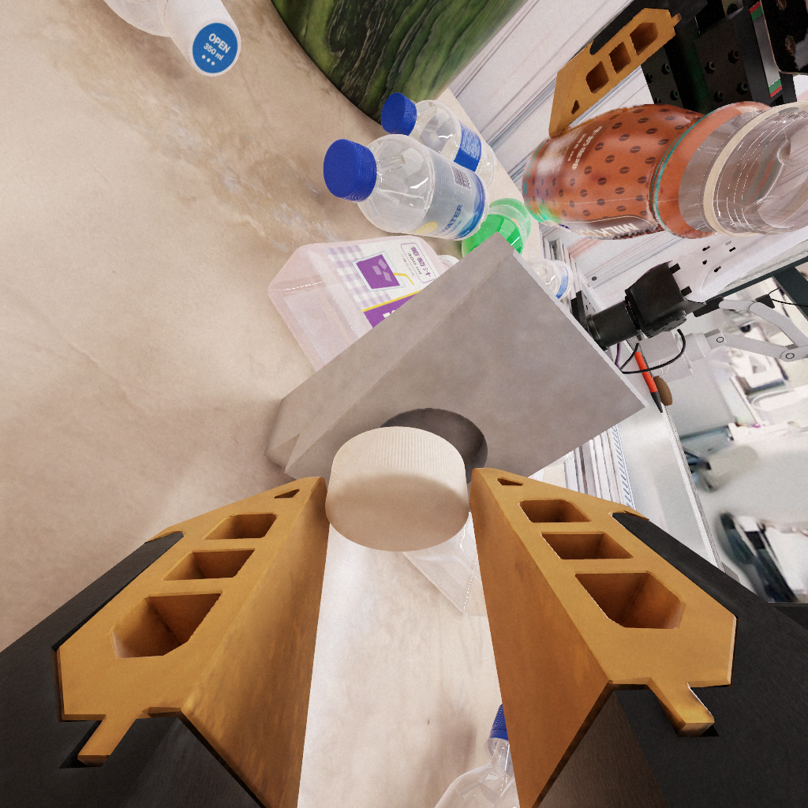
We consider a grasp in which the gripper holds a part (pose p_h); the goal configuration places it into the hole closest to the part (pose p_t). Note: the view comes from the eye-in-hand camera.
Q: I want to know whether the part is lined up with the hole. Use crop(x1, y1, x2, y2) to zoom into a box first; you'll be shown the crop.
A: crop(270, 320, 560, 610)
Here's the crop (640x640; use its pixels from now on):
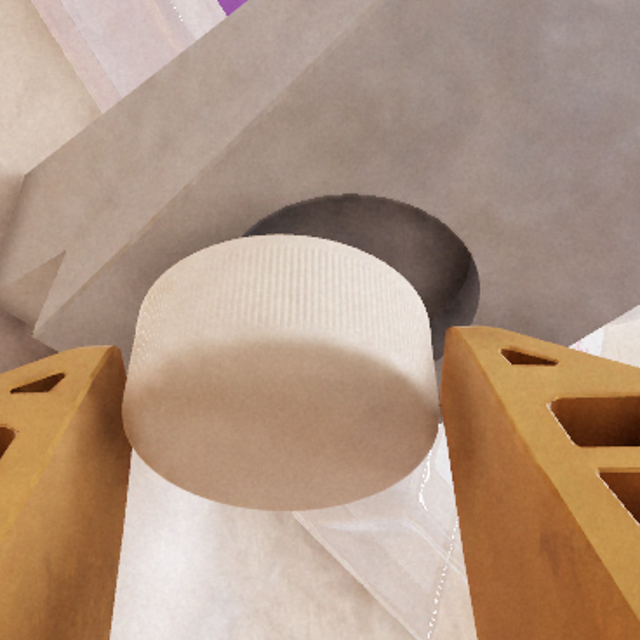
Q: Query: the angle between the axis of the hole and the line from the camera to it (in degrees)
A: 44
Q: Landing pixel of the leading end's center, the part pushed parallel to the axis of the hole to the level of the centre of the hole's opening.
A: [287, 272]
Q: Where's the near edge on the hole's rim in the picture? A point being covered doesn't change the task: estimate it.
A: [352, 194]
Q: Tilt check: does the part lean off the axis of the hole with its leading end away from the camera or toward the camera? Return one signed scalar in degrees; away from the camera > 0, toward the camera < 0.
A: -4
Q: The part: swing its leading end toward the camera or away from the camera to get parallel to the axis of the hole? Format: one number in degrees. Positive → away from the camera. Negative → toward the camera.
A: 4
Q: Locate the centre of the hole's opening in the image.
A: [348, 299]
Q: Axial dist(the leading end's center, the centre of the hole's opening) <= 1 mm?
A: No
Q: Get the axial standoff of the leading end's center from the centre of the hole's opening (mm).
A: 12.3
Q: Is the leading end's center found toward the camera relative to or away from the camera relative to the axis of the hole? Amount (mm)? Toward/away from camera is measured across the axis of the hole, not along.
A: 4.9 mm toward
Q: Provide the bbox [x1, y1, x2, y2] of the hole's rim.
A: [219, 194, 479, 385]
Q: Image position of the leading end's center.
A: [283, 339]
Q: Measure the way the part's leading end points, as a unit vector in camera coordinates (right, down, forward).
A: [0.01, -0.64, 0.77]
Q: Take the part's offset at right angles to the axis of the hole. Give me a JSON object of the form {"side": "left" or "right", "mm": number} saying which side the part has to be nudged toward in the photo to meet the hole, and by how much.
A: {"side": "right", "mm": 8.4}
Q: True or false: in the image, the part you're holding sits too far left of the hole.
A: True
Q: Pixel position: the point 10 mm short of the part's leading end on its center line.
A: [281, 408]
